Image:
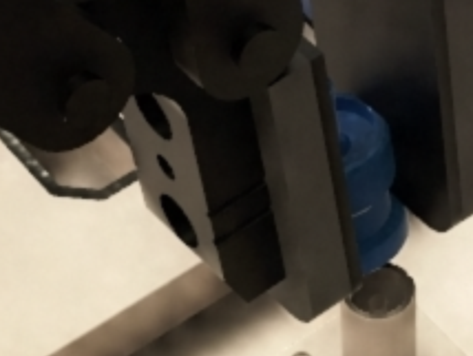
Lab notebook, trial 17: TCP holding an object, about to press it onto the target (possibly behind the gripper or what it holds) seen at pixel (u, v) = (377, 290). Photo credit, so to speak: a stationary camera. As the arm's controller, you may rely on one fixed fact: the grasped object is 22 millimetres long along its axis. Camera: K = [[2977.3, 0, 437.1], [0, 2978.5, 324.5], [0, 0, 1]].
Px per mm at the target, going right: 9.3
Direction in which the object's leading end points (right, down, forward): [0.12, 0.68, 0.73]
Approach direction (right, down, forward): [0.00, 0.58, 0.82]
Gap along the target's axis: 0.002 m
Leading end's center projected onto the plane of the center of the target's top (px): (345, 246)
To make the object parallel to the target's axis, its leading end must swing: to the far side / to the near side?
Far side
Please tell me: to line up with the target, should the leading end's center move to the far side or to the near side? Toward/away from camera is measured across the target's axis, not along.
Near side
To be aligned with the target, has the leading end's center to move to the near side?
Yes
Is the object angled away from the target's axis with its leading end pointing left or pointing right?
Right
